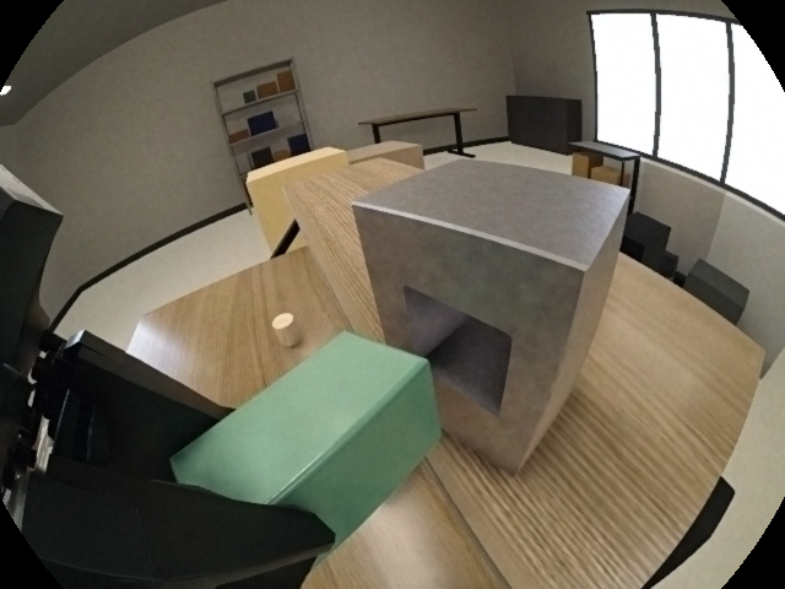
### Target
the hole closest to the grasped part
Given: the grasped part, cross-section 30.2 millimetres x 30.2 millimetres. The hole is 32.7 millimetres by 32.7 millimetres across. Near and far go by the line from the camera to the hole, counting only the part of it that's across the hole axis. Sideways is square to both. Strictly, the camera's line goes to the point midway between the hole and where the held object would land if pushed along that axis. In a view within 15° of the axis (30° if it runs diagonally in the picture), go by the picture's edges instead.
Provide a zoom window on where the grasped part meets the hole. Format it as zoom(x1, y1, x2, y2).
zoom(240, 159, 670, 589)
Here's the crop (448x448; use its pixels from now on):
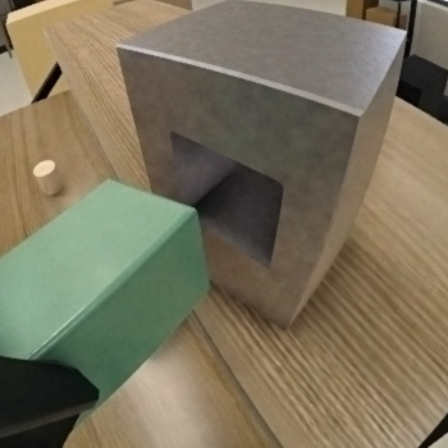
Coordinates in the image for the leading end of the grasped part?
[160, 232]
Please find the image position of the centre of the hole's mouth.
[222, 203]
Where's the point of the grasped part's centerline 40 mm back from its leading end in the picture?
[47, 334]
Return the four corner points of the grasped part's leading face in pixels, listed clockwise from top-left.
[109, 174], [198, 206], [212, 286], [136, 249]
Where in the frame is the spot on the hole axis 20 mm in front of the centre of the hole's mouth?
[165, 254]
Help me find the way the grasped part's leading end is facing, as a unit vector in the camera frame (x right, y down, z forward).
[0.64, -0.46, 0.61]
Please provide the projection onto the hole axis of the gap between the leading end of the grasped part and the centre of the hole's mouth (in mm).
13 mm
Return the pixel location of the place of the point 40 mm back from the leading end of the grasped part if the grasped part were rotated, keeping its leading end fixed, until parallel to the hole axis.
[41, 324]
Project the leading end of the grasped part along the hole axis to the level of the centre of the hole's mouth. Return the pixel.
[193, 204]
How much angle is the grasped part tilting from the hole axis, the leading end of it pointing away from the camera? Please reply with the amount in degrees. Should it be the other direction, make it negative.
9
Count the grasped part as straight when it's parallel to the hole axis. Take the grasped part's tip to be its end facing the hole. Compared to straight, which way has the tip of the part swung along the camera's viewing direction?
Away from the camera
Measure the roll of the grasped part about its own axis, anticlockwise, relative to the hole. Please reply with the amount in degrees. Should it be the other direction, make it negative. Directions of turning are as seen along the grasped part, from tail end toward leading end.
8
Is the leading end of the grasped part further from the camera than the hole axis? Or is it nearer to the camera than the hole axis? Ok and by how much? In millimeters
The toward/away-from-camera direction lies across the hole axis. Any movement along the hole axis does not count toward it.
Further, 13 mm
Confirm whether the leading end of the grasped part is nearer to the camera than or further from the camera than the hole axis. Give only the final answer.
Further
